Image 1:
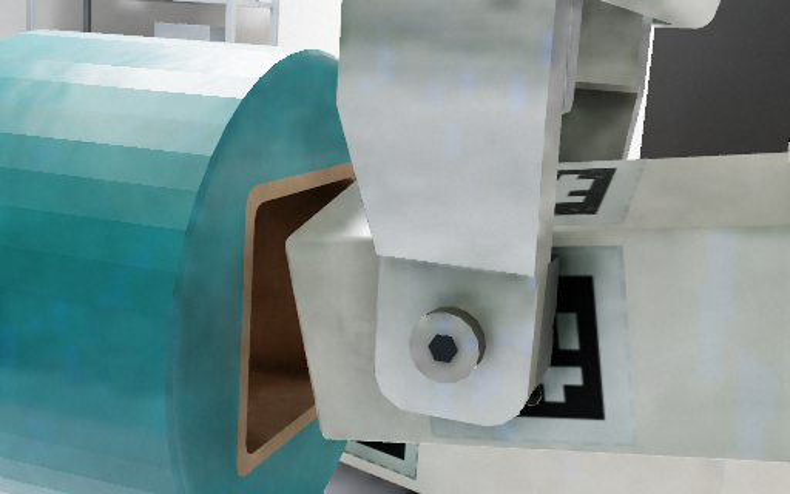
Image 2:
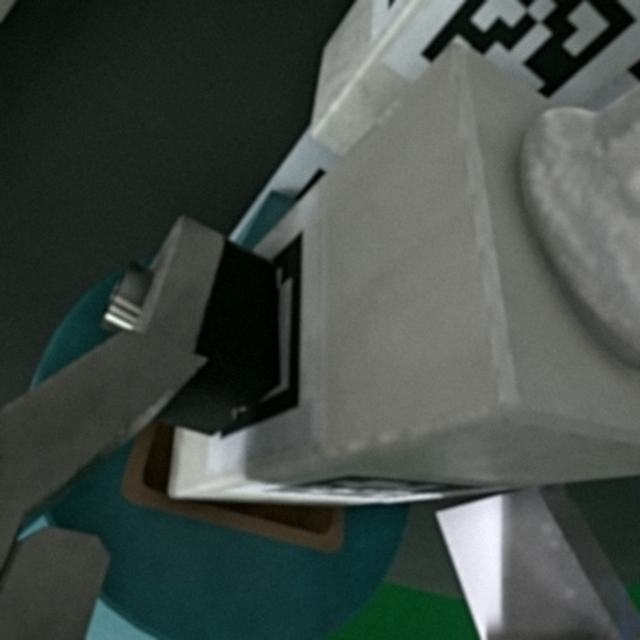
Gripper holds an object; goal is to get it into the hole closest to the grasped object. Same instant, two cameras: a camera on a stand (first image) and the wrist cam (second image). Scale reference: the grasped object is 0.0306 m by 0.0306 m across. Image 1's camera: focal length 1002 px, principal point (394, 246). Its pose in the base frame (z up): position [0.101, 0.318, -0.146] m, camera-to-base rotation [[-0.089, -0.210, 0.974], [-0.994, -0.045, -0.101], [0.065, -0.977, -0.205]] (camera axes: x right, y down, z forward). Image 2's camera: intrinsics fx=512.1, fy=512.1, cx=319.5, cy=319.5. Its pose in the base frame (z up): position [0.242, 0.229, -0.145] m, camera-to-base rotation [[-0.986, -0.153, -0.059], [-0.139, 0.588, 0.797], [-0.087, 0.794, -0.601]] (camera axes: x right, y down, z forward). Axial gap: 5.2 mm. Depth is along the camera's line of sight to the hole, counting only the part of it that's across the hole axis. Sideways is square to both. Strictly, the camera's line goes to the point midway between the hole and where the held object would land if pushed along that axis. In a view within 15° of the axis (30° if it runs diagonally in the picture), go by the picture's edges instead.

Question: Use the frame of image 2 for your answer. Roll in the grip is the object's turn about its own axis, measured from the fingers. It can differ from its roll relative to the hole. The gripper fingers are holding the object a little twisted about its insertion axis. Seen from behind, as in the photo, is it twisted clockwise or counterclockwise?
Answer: Counterclockwise
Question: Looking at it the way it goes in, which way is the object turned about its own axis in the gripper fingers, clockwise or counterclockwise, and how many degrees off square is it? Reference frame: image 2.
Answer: 11° counterclockwise
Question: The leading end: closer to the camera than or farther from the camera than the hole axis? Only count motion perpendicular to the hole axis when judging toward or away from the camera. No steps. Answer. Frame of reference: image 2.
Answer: Closer
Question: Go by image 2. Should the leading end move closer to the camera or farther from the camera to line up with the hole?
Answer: Farther
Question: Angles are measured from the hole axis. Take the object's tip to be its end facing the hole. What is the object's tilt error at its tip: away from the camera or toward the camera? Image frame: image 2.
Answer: The tip is off by 6° away from the camera.
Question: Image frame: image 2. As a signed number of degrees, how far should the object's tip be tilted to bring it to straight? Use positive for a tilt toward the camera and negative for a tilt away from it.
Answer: +6°
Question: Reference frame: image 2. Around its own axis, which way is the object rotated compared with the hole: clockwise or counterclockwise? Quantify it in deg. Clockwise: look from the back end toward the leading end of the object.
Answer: Counterclockwise, 11°
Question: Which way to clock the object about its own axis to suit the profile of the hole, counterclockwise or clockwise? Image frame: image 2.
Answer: Clockwise
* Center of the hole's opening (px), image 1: (304, 305)
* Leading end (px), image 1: (342, 298)
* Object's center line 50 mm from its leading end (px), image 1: (694, 298)
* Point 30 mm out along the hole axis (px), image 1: (502, 337)
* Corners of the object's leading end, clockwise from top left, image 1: (280, 239), (362, 171), (390, 345), (319, 440)
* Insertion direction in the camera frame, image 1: [-0.94, -0.13, 0.31]
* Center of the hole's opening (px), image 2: (259, 417)
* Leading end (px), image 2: (262, 411)
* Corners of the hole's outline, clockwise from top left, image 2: (193, 306), (343, 369), (330, 537), (137, 486)
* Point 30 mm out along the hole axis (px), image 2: (353, 346)
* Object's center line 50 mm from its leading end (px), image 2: (487, 309)
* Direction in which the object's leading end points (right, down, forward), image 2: [-0.53, 0.34, 0.78]
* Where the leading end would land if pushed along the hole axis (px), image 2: (249, 421)
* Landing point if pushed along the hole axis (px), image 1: (309, 293)
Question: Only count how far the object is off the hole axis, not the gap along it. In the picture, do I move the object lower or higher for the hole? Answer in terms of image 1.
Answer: Move it lower in the picture.
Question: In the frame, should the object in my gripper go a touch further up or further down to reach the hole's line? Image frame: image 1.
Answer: down
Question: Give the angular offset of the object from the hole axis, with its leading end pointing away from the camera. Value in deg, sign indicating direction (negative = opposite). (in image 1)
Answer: 3
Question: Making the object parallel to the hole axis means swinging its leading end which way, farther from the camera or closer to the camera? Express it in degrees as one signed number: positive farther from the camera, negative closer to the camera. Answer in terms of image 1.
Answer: -3
